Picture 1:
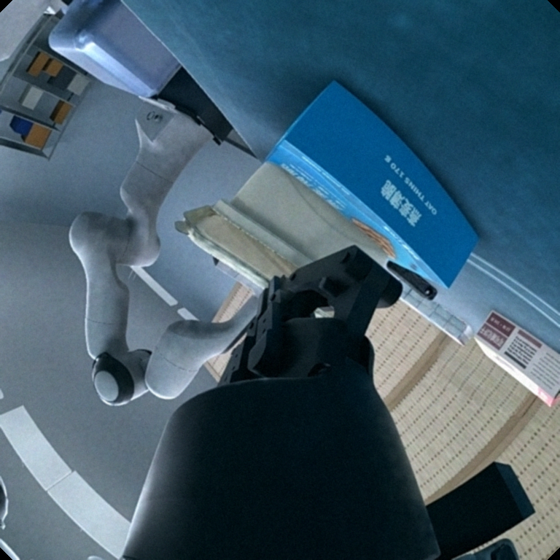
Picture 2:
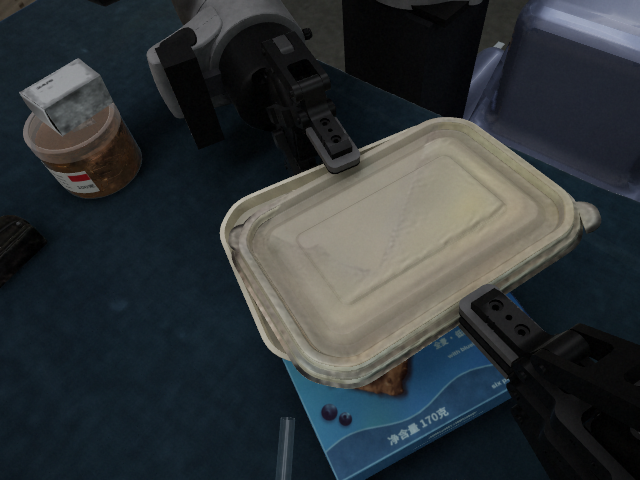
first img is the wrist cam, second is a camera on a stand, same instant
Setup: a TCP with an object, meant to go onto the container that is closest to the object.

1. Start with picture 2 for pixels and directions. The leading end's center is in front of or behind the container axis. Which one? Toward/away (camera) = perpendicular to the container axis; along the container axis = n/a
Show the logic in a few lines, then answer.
Picture 2: leading end at [400, 232], container at [375, 227]
Picture 1: leading end at [281, 262], container at [290, 255]
Let g be the gap along the axis, d the offset away from picture 2's camera, and s the offset to the right in picture 2
s ≈ 15.1 mm
In picture 2 it looks -2.8 mm out along the axis: 0.55 g + 0.83 d - 0.04 s = -2.8
In picture 1 it looks 9.7 mm out along the axis: 1.0 g - 0.04 d + 0.05 s = 9.7
Solving: g = 8.6 mm, d = -8.4 mm
Answer: in front
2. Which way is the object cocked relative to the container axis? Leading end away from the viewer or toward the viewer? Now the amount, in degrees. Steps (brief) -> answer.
If it were straight, the object would be seen about 33° from end-on
It's seen about 37° from end-on
Its tail end leans 37 - 33 = 4° away from the viewer, so its leading end points toward the viewer
Answer: toward, 4 degrees
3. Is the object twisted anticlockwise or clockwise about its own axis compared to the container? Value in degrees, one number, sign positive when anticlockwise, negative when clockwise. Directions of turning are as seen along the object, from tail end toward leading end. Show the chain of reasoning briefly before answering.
Across its leading end, its midline runs from [262, 313] to [520, 162]
Matched to the container, that would run from [255, 299] to [532, 171]
So it's rolled about 6° anticlockwise
Answer: 6
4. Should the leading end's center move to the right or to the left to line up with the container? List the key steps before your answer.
Leading end at [400, 232], container at [375, 227]
Gap along the axis ≈ 8.6 mm
Pushed straight on, it lands at [399, 240]
Its miss has a component of 25.0 px to the right
Scale that way ≈ 1.66 px/mm
Offset = 25.0 / 1.66 = 15.1 mm
Answer: left
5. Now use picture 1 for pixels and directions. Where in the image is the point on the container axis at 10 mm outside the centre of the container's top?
[284, 263]
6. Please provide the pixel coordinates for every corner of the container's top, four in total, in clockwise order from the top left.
[207, 207], [217, 202], [333, 281], [379, 324]
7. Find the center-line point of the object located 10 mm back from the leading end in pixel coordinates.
[274, 270]
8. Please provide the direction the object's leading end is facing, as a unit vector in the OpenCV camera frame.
[0.58, -0.77, -0.26]
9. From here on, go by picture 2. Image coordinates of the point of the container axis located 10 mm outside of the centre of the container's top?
[375, 218]
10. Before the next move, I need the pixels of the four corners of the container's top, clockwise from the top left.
[207, 211], [444, 112], [564, 245], [280, 384]
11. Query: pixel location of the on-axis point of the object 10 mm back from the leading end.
[400, 221]
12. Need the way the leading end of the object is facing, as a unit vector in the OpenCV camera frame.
[0.14, 0.59, 0.79]
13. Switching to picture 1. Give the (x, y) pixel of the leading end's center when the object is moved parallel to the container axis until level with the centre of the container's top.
[286, 254]
